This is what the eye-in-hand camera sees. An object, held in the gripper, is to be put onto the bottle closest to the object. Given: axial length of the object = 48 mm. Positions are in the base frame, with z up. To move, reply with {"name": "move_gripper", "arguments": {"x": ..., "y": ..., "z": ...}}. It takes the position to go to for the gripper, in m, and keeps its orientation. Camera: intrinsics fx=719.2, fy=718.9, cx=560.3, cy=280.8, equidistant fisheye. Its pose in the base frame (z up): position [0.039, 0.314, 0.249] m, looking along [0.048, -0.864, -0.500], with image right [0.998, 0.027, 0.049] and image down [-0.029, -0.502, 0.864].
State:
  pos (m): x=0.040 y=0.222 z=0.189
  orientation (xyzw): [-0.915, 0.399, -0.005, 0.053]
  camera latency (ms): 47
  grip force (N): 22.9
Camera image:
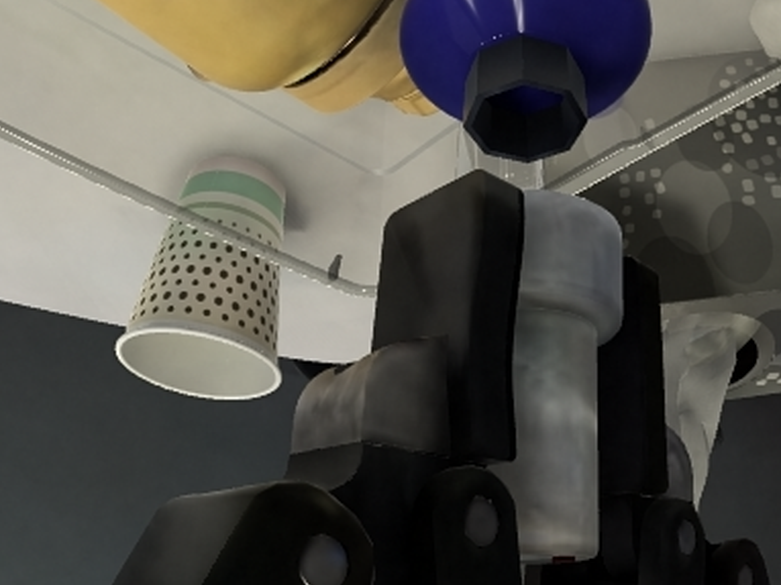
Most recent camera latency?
47 ms

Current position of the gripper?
x=0.040 y=0.222 z=0.189

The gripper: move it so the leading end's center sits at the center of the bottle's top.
{"name": "move_gripper", "arguments": {"x": 0.040, "y": 0.217, "z": 0.160}}

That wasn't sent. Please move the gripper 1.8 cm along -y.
{"name": "move_gripper", "arguments": {"x": 0.040, "y": 0.204, "z": 0.189}}
